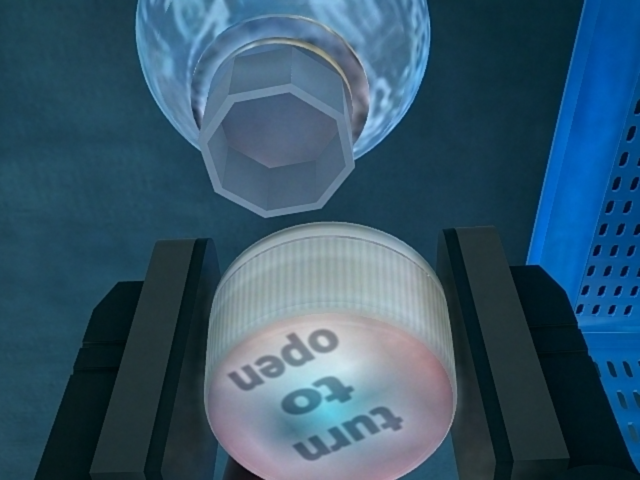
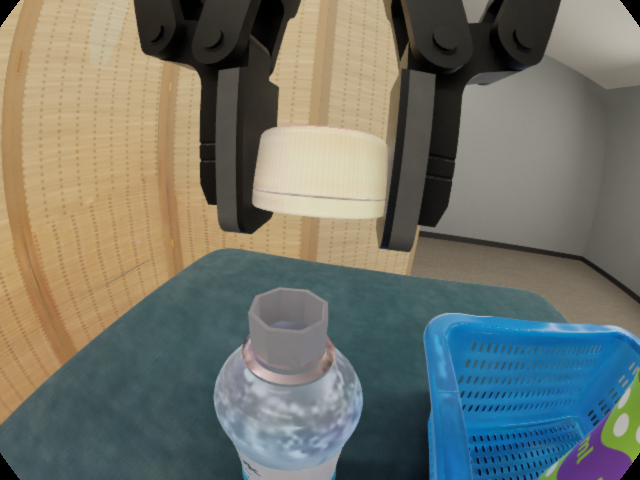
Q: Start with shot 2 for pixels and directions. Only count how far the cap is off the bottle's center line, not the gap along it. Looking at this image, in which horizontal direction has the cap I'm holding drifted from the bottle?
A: To the right.
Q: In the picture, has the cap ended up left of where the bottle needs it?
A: No
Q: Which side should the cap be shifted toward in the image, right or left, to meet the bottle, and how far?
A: Left, 6.2 mm
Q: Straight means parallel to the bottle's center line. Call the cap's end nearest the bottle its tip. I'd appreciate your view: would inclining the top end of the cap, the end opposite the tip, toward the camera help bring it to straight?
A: Yes
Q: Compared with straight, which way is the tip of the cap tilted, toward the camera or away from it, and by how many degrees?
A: Toward the camera, 5.8°
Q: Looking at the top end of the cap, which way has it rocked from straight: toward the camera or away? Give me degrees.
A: Away from the camera, 5.8°
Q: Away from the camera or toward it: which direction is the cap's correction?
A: Away from the camera.
